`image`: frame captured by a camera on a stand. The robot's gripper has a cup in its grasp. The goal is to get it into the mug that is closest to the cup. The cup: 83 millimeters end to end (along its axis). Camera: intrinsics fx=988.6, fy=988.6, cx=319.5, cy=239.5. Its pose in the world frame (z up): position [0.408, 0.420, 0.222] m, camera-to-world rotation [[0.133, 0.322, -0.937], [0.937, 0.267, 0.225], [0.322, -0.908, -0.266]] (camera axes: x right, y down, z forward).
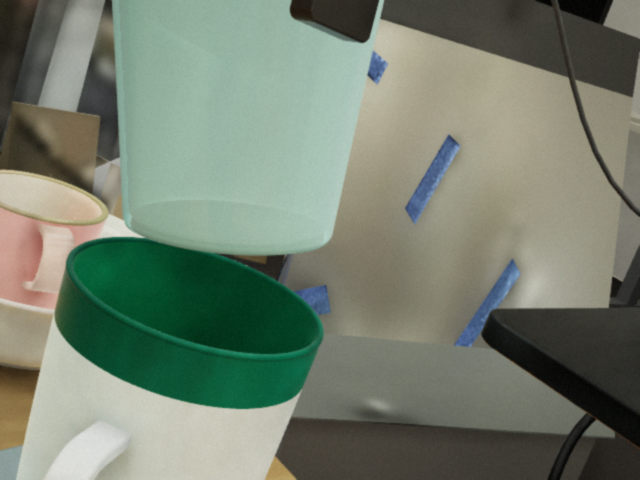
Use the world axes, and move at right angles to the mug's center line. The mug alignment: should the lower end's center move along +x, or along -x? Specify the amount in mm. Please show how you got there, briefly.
Move right ≈ -2.5 mm, along [0.14, 0.99, 0.00]
Move farther from the camera ≈ -7.6 mm, along [-0.99, 0.14, 0.00]
x: -2.5 × 0.14 + -7.6 × -0.99 = 7.2 mm
Answer: +x, 7.2 mm
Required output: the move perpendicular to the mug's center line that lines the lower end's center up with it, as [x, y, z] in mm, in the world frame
[7.2, -3.5, 0.0]
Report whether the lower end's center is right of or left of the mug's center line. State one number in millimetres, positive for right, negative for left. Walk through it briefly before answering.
Lower end at [228, 230], mug at [199, 291]
Gap along the axis ≈ 17.4 mm
Pushed straight in, it lands at [210, 285]
Its miss has a component of 9.0 px right
Scale that way ≈ 3.53 px/mm
Offset = 9.0 / 3.53 = 2.5 mm
Answer: 2.5
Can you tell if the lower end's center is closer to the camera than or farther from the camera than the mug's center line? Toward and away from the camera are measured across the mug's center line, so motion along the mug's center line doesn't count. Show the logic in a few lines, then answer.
Lower end at [228, 230], mug at [199, 291]
Gap along the axis ≈ 17.4 mm
Pushed straight in, it lands at [210, 285]
Its miss has a component of 9.3 px farther from the camera
Scale that way ≈ 1.22 px/mm
Offset = 9.3 / 1.22 = 7.6 mm
Answer: farther
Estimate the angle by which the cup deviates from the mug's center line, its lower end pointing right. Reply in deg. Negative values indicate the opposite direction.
13
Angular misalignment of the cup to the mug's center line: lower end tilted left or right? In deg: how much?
right, 13 deg
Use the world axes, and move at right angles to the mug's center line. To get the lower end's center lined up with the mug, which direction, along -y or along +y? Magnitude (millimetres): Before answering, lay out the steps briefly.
Move right ≈ -2.5 mm, along [0.14, 0.99, 0.00]
Move farther from the camera ≈ -7.6 mm, along [-0.99, 0.14, 0.00]
y: -2.5 × 0.99 + -7.6 × 0.14 = -3.5 mm
Answer: -y, 3.5 mm
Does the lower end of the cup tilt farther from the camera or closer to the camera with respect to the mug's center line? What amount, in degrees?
closer, 3 deg
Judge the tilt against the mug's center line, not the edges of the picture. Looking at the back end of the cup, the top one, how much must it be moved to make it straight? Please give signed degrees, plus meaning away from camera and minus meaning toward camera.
-3°
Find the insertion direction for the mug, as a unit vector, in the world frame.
[0.00, 0.00, -1.00]
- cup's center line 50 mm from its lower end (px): [242, 51]
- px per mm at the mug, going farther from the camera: 1.3
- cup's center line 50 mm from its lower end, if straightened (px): [283, 61]
